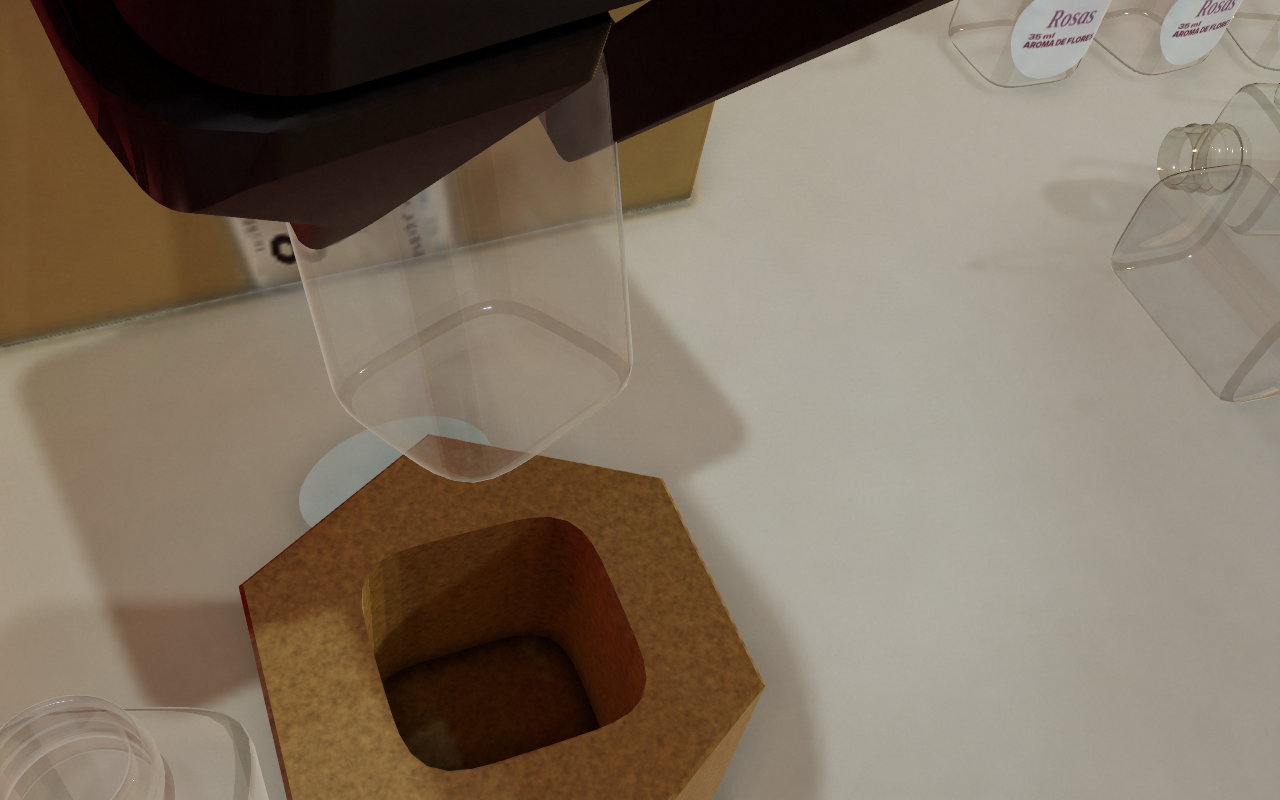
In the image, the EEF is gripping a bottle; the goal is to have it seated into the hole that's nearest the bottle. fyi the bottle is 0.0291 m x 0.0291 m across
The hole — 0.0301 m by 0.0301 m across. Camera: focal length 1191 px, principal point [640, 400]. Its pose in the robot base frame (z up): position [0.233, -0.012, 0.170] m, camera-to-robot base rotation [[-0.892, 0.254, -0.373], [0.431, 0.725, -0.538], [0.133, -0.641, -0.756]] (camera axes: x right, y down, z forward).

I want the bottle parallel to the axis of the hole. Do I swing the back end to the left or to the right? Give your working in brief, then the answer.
Lower end at [486, 394]
20 mm back along its center line: [461, 250]
If it were straight, that would be at [493, 273]
The difference has a component of 34.8 px to the left
At about 9.45 px/mm, that's 34.8 / 9.45 = 3.7 mm
Its back end leans asin(3.7 / 20) = 11° that way, so its lower end points to the right
So: Right
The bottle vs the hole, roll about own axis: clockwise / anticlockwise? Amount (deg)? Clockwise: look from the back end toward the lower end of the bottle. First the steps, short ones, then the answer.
Across its lower end, its midline runs from [392, 454] to [571, 341]
Matched to the hole, that would run from [372, 428] to [595, 362]
So it's rolled about 23° anticlockwise
So: 23° anticlockwise
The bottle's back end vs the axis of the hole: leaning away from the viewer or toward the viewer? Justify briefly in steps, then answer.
Lower end at [486, 394]
20 mm back along its center line: [461, 250]
If it were straight, that would be at [493, 273]
The difference has a component of 24.9 px away from the viewer
At about 6.48 px/mm, that's 24.9 / 6.48 = 3.8 mm
Its back end leans asin(3.8 / 20) = 11° that way, so its lower end points toward the viewer
So: Away
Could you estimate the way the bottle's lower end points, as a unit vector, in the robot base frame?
[-0.09, 0.25, -0.96]
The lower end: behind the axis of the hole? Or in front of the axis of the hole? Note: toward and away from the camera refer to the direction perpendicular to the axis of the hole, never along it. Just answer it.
Behind
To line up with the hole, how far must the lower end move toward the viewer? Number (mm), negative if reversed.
21.0
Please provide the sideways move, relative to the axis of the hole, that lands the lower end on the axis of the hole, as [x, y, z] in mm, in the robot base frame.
[5.2, 20.7, 0.0]
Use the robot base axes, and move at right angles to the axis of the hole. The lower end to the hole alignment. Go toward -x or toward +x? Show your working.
Move to the right ≈ 4.0 mm, along [-0.91, 0.42, 0.00]
Move away from the viewer ≈ -21.0 mm, along [-0.42, -0.91, 0.00]
x: 4.0 × -0.91 + -21.0 × -0.42 = 5.2 mm
So: +x
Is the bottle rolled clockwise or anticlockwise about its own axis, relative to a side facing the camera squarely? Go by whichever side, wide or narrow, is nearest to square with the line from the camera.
Anticlockwise
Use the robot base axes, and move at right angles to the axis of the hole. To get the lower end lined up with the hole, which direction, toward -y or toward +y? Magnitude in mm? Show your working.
Move to the right ≈ 4.0 mm, along [-0.91, 0.42, 0.00]
Move away from the viewer ≈ -21.0 mm, along [-0.42, -0.91, 0.00]
y: 4.0 × 0.42 + -21.0 × -0.91 = 20.8 mm
So: 20.8 mm +y
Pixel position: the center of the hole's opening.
[503, 633]
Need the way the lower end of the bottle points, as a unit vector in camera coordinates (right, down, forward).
[0.06, 0.78, 0.63]
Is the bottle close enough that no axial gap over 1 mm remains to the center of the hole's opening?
No
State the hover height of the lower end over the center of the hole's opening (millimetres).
19.1
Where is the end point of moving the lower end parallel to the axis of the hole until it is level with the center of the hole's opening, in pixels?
[481, 488]
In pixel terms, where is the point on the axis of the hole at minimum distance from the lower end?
[511, 546]
